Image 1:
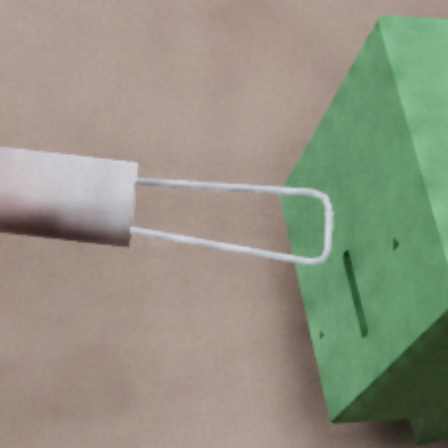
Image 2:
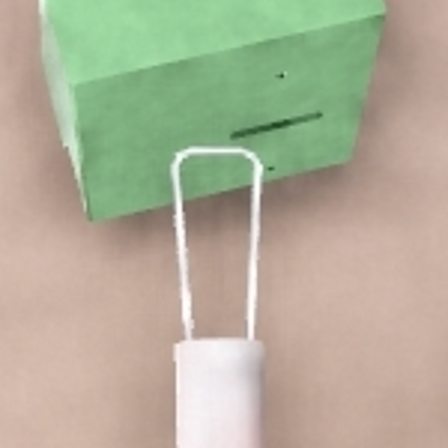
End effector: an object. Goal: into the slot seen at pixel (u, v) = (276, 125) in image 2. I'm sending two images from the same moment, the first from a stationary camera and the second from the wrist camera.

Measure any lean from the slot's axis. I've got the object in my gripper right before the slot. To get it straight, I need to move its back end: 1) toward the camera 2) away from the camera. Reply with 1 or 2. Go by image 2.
1
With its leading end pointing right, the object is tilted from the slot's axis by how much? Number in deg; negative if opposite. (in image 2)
+15.5
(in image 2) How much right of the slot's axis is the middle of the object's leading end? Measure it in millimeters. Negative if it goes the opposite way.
-9.1
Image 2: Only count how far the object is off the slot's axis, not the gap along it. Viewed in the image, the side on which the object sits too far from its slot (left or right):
Left
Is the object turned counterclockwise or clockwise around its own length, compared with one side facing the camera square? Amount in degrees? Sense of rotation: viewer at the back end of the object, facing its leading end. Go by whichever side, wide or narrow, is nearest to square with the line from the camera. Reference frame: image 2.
3.9° clockwise
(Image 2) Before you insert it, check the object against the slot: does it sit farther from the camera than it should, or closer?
Closer
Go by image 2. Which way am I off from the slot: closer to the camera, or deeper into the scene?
Closer to the camera.
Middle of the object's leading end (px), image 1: (332,229)
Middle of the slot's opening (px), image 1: (355,293)
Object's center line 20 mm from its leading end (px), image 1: (193,213)
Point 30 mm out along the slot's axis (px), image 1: (149,299)
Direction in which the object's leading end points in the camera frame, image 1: [0.99, 0.10, 0.03]
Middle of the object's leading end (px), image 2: (215,147)
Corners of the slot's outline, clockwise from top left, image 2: (230,132), (322,111), (321,118), (229,140)
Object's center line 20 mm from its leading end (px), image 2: (219,284)
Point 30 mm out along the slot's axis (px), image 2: (338,312)
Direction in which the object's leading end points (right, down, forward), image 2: [-0.02, -0.98, 0.20]
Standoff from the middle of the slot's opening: 2.0 mm
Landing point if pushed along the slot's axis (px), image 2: (211,134)
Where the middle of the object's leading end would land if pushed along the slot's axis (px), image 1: (345,229)
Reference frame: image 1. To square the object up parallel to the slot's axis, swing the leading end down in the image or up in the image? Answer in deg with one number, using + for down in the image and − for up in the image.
-7.1
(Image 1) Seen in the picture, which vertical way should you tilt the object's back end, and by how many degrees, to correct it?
Down, 7.1°
